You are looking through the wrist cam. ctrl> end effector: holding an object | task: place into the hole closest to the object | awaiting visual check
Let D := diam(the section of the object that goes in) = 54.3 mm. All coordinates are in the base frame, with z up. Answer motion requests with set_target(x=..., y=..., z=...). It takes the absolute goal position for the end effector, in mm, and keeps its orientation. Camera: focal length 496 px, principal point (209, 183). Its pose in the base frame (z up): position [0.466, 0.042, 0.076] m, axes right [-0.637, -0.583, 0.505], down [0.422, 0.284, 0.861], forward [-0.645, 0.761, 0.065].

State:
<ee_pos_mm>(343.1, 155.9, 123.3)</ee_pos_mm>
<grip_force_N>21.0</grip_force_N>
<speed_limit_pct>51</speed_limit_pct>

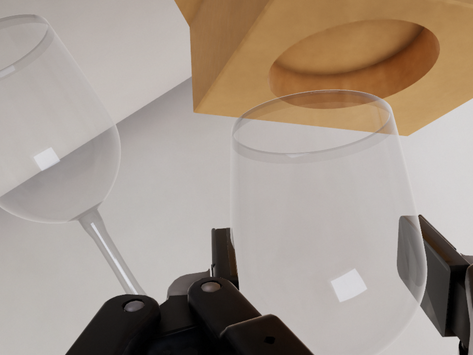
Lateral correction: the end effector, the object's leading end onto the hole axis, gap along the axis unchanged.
set_target(x=334.8, y=144.1, z=129.1)

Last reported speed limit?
51%
